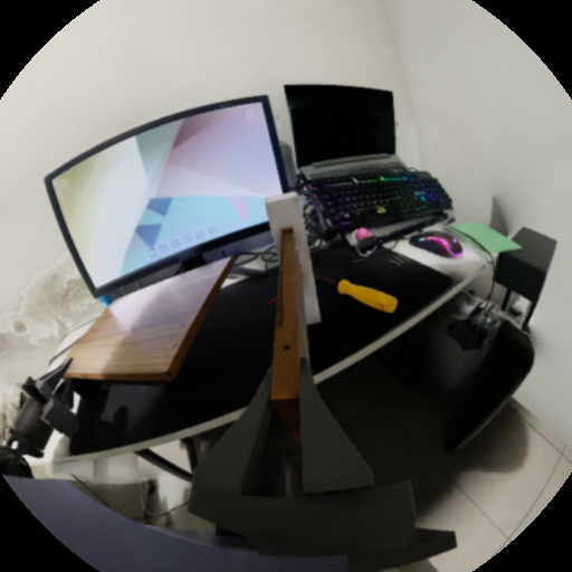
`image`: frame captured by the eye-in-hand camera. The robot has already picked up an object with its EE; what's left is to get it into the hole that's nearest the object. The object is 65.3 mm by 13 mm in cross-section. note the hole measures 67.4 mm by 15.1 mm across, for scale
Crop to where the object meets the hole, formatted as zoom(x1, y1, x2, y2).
zoom(160, 180, 460, 480)
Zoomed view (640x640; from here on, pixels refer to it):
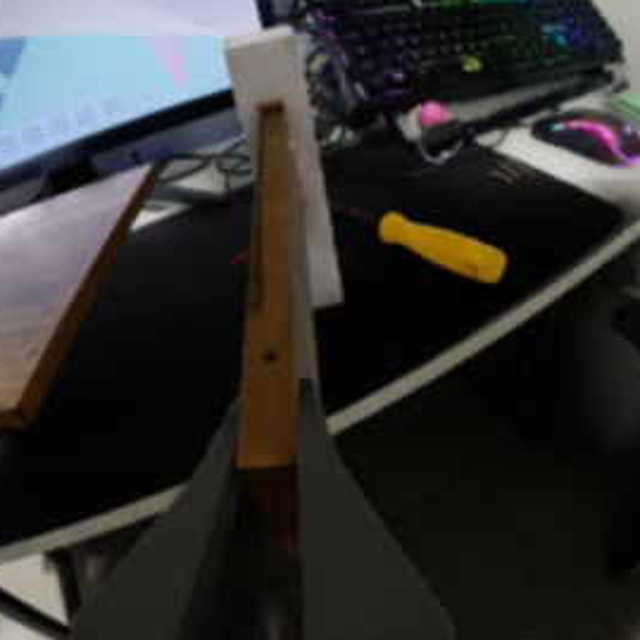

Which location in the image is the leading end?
(283,164)

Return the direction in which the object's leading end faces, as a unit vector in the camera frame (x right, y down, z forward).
[0.01, -0.54, 0.84]

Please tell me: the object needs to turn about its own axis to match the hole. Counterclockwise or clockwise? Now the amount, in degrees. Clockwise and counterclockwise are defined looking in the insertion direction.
0.2° counterclockwise

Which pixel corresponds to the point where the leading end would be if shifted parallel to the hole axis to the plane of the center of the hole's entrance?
(281,159)

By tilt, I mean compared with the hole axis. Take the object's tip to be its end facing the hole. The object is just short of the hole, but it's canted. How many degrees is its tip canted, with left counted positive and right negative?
-4.9°

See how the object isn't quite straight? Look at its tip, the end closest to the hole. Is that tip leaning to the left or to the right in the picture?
Right

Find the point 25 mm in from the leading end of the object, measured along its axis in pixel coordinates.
(283,185)

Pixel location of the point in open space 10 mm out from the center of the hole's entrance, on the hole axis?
(283,166)

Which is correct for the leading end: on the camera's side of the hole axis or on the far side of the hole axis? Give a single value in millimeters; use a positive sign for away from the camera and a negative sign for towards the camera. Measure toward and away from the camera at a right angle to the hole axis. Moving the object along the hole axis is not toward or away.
0.1

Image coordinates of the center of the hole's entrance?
(281,159)
